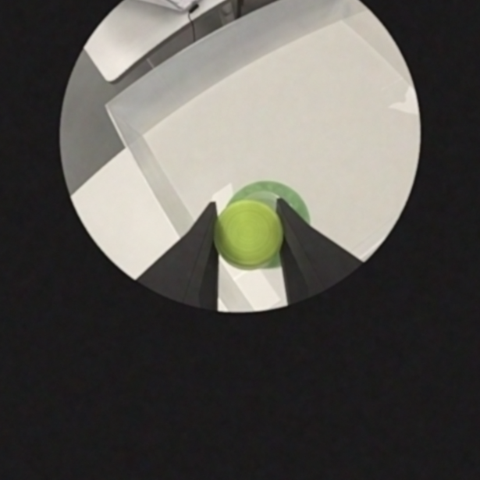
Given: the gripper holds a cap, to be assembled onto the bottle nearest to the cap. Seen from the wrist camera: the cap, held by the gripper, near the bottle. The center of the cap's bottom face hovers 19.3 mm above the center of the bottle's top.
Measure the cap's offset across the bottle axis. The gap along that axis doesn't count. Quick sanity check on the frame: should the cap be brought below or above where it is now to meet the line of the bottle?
Above
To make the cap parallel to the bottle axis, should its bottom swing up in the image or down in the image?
up
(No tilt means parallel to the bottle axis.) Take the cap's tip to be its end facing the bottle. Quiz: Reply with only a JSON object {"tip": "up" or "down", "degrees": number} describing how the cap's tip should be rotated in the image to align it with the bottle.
{"tip": "up", "degrees": 10}
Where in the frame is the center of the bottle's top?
(260, 214)
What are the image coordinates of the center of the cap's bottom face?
(248, 237)
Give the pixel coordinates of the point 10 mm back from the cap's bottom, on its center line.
(248, 232)
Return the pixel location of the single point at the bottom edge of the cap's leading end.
(248, 270)
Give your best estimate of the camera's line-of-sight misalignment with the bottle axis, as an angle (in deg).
10
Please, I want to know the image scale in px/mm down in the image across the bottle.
1.9
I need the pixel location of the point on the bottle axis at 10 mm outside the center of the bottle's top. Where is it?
(259, 211)
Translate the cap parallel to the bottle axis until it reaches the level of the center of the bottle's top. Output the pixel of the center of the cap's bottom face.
(253, 240)
